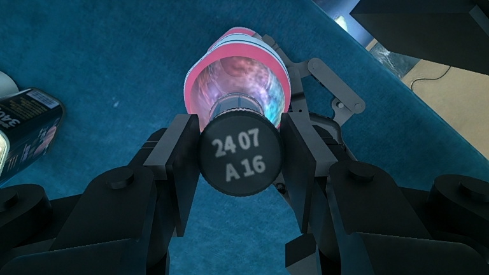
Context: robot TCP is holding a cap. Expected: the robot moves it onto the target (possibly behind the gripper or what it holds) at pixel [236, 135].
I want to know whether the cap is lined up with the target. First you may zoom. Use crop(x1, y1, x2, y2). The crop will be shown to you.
crop(180, 90, 330, 240)
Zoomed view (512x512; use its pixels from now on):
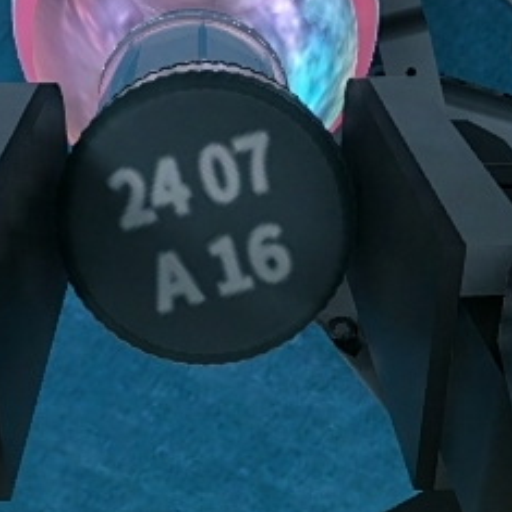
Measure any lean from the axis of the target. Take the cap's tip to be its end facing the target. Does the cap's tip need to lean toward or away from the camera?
It needs to lean toward the camera.
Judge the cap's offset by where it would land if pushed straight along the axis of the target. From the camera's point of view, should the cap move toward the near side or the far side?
Toward the near side.
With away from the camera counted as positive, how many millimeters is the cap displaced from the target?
2.0 mm
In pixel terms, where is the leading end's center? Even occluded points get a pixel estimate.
[205, 190]
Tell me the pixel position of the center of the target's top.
[192, 154]
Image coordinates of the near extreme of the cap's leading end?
[206, 59]
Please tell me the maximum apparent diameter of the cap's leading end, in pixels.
262
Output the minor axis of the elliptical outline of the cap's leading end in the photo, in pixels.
255
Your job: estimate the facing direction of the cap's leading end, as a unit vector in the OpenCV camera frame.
[-0.02, -0.15, 0.99]
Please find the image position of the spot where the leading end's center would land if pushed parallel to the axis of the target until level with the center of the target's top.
[205, 169]
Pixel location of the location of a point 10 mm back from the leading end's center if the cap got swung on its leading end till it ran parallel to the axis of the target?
[206, 234]
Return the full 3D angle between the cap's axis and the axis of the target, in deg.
17.9
